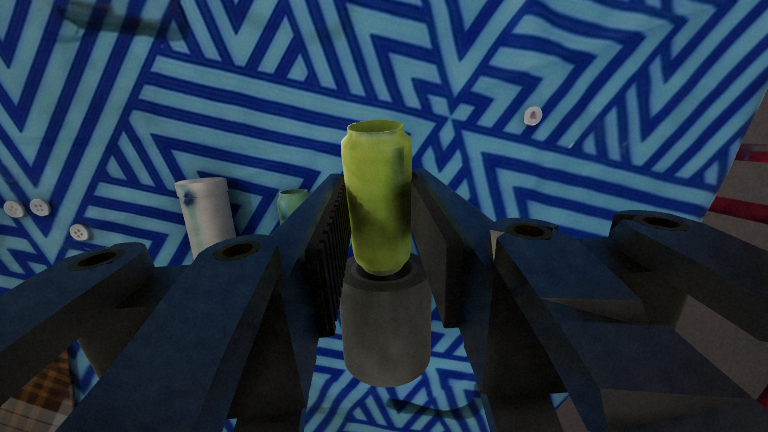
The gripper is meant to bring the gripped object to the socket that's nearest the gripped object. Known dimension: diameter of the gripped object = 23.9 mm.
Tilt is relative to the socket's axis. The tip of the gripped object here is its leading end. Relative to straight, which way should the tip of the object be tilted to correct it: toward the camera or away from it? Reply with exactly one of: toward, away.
toward
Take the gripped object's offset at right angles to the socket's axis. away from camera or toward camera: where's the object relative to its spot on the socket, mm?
toward camera, 2.5 mm
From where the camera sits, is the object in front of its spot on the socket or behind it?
in front
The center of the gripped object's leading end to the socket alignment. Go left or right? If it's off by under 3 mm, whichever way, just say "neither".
neither
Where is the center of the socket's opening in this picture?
(384, 267)
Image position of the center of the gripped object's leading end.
(382, 260)
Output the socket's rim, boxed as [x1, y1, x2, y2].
[356, 255, 412, 281]
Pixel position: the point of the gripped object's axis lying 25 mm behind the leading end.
(379, 209)
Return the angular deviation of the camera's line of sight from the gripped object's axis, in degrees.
50
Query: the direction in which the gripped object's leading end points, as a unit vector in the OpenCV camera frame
[0.04, 0.86, 0.51]
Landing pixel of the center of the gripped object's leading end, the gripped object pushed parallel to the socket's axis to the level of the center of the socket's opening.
(382, 269)
